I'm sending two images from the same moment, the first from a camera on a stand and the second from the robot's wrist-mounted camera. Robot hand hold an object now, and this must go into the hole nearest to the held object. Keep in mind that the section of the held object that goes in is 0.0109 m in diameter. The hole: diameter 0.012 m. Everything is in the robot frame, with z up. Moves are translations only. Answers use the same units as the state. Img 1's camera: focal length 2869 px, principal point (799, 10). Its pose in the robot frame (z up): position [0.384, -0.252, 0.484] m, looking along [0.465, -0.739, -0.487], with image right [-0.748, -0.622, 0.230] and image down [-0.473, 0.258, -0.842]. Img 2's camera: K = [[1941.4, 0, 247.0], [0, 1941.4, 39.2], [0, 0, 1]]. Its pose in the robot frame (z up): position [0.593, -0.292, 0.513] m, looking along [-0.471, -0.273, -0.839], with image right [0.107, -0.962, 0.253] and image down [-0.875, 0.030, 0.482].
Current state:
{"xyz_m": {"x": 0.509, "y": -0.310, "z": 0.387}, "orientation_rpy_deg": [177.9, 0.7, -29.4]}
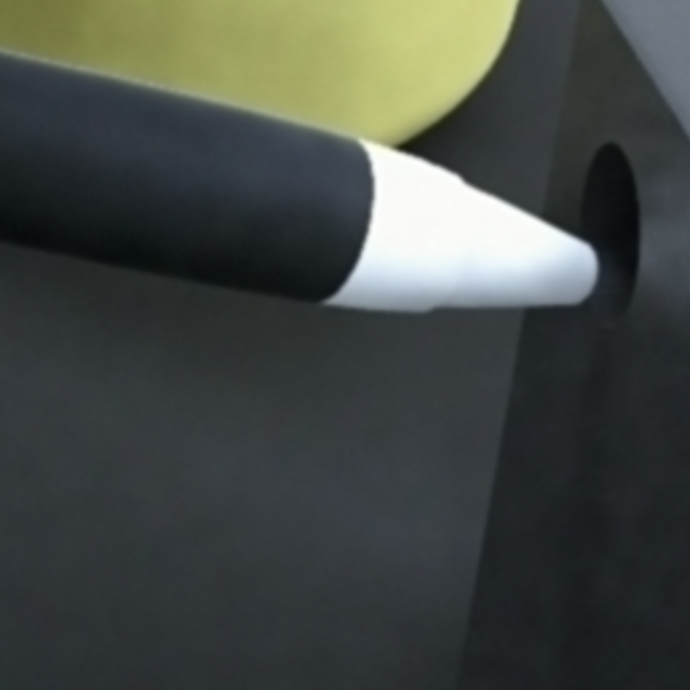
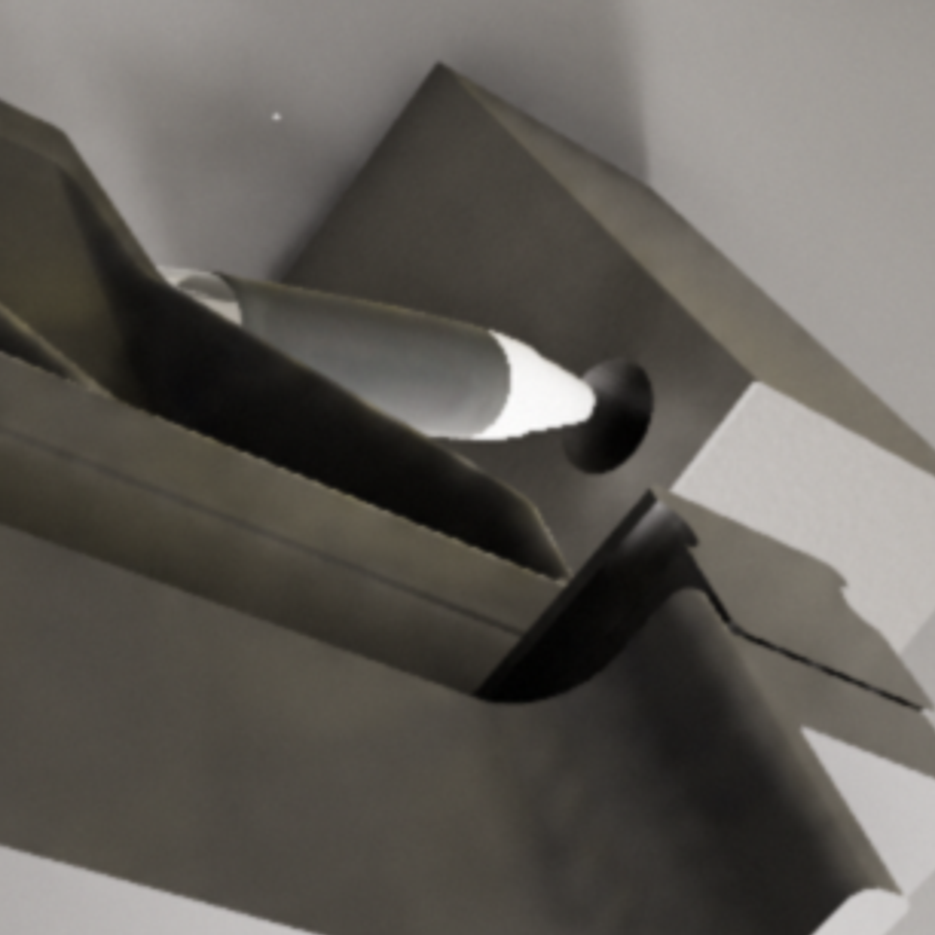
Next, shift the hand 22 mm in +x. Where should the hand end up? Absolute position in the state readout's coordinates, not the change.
{"x": 0.531, "y": -0.310, "z": 0.387}
